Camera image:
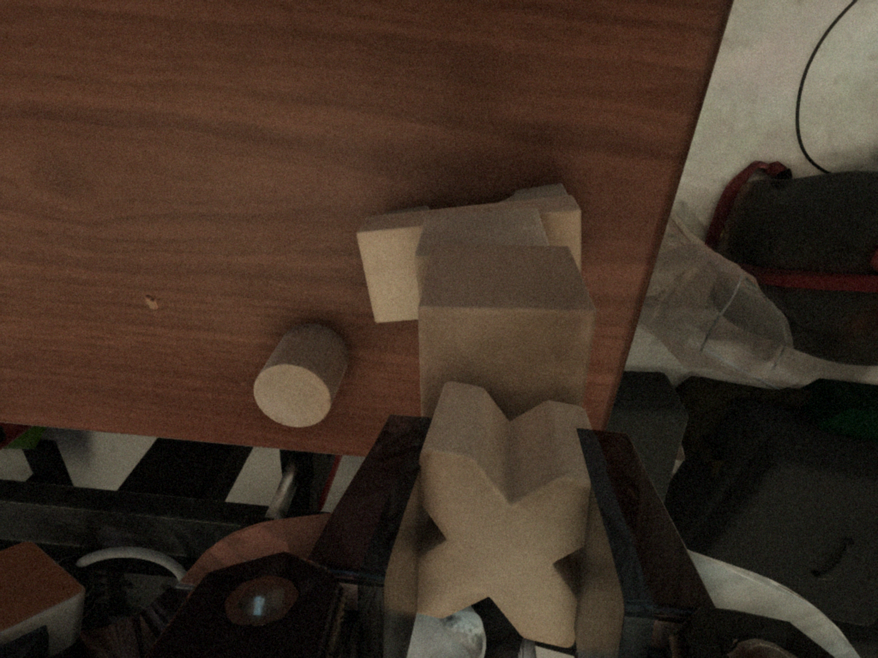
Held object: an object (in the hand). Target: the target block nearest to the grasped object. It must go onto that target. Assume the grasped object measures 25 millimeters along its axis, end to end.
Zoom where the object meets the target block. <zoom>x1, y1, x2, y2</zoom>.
<zoom>220, 148, 730, 658</zoom>
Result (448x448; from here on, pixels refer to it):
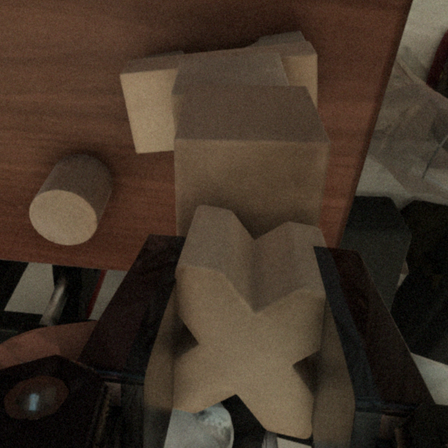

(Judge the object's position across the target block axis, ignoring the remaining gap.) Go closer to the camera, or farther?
Closer.

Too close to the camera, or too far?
Too far.

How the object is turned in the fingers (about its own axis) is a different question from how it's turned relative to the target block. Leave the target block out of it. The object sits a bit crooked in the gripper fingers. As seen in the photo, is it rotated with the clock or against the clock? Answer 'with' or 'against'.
with

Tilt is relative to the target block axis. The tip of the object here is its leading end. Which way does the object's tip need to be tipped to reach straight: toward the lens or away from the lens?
Toward the lens, by 16°.

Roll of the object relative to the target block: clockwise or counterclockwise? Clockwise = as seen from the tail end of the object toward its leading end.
clockwise

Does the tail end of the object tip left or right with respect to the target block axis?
left

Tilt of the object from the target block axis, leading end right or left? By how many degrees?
2° right

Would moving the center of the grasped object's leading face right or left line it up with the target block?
right

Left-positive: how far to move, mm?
-1 mm
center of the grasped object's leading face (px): (247, 271)
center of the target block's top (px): (248, 205)
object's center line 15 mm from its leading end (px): (246, 315)
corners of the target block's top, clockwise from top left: (172, 139), (333, 142), (314, 262), (176, 257)
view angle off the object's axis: 27°
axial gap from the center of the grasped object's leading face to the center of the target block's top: 8 mm
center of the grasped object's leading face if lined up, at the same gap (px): (250, 230)
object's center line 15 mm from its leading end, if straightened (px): (251, 335)
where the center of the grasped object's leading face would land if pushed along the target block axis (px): (245, 244)
